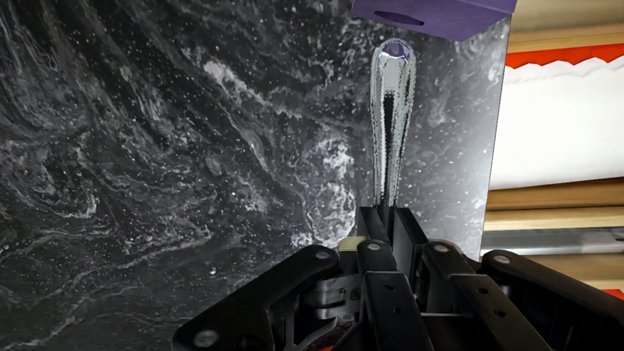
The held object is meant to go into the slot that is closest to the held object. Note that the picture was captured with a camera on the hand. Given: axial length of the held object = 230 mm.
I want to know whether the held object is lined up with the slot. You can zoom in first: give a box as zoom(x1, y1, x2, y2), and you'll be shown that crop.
zoom(210, 0, 490, 280)
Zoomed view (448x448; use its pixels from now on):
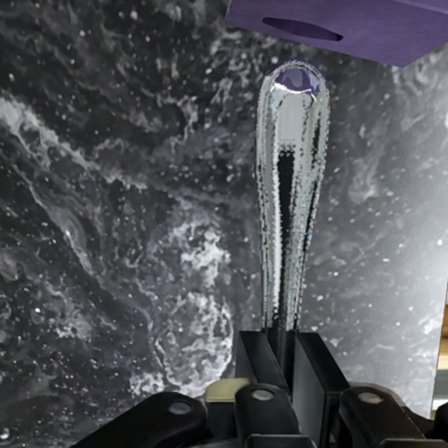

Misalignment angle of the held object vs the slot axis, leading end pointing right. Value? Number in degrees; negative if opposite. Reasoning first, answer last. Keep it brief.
Leading end at (295, 58)
50 mm back along its center line: (285, 244)
If it were straight, that would be at (249, 240)
The difference has a component of 36.2 px right
At about 3.62 px/mm, that's 36.2 / 3.62 = 10.0 mm
Its tail end leans asin(10.0 / 50) = 12° that way, so its leading end points left
Answer: -12

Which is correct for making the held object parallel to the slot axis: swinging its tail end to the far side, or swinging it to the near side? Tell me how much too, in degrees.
near side, 3°

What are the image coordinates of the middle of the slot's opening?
(302, 29)

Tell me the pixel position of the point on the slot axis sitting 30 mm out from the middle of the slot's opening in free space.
(275, 139)

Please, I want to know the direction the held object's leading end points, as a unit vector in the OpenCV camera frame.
[0.02, -0.99, -0.13]

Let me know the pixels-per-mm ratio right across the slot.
3.7

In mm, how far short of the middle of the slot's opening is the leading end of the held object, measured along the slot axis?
8.4 mm

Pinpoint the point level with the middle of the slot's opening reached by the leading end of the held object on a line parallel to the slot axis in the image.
(302, 27)
